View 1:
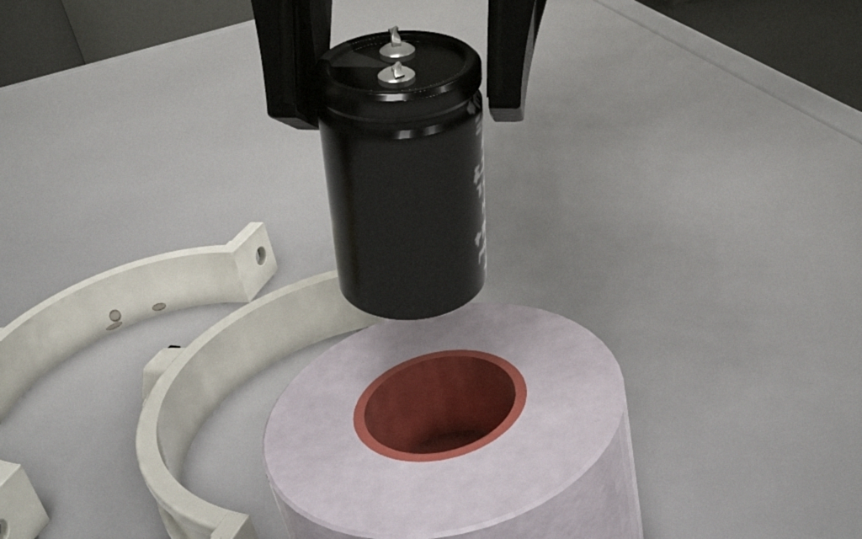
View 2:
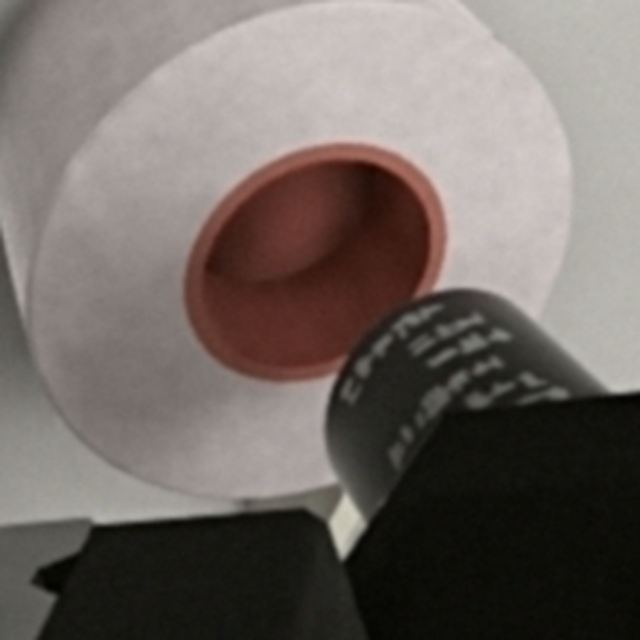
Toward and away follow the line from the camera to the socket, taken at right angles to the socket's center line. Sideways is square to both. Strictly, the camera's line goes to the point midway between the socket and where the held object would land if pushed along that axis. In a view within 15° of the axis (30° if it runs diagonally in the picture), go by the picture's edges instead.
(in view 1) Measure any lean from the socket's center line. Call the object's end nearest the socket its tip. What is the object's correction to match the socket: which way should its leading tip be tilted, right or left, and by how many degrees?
Right, 8 degrees

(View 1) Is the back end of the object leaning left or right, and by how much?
Right, 8°

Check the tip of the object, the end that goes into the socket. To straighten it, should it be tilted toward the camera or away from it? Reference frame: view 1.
Toward the camera

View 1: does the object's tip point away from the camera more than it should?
yes

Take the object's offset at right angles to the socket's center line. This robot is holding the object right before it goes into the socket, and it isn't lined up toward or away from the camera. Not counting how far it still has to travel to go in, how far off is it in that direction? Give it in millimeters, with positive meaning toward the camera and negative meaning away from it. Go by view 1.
+4 mm

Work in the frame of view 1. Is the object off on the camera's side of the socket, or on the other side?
the camera's side
